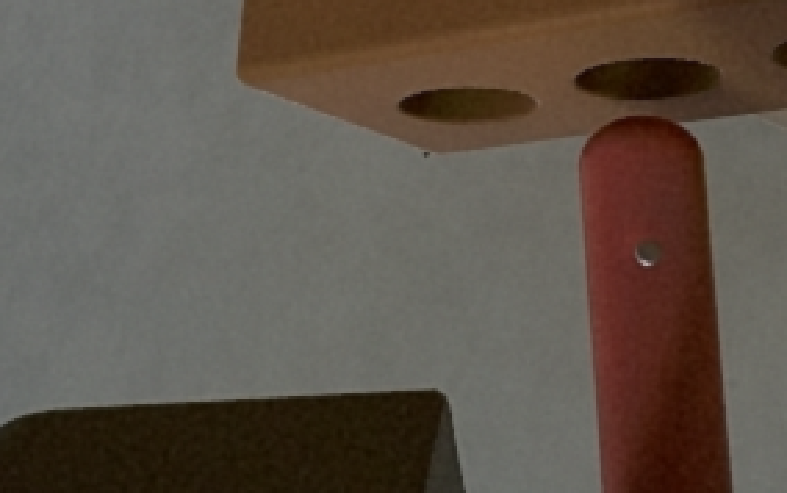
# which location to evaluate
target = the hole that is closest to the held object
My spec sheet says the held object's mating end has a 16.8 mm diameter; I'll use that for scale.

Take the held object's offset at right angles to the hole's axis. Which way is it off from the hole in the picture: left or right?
Left

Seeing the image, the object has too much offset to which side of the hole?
The left
